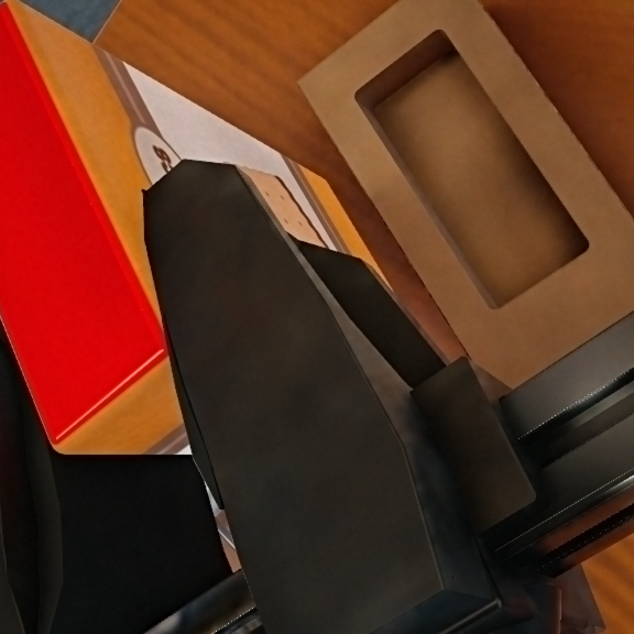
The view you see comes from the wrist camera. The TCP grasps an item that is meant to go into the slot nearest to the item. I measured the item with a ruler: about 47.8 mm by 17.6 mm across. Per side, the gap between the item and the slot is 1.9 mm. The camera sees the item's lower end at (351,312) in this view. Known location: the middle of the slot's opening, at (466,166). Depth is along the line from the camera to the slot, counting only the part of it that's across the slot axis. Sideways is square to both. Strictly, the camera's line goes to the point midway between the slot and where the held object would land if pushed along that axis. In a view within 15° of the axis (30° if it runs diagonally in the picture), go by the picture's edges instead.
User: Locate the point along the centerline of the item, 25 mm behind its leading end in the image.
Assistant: (276,288)
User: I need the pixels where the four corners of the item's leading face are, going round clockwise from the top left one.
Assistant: (256,236), (327,178), (462,400), (378,457)
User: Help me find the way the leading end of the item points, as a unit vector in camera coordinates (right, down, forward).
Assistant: [0.44, 0.14, 0.89]
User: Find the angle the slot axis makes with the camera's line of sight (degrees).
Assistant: 17.3
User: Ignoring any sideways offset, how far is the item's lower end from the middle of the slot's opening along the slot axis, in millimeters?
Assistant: 17.0 mm
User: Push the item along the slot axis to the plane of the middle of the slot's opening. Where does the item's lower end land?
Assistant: (381,316)
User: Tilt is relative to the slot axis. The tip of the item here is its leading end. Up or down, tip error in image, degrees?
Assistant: Down 1.8°
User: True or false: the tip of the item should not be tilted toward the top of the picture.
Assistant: False
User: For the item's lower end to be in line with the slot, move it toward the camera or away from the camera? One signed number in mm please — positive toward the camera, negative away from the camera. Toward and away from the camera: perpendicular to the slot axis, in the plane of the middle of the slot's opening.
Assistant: +2.2
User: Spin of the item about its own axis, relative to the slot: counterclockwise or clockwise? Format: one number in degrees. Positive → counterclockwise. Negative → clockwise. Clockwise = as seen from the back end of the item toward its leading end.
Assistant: +1.6
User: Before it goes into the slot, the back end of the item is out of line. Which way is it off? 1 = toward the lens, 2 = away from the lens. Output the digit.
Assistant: 2
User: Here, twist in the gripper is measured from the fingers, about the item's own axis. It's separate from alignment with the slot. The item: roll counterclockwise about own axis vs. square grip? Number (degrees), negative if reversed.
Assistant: +0.8
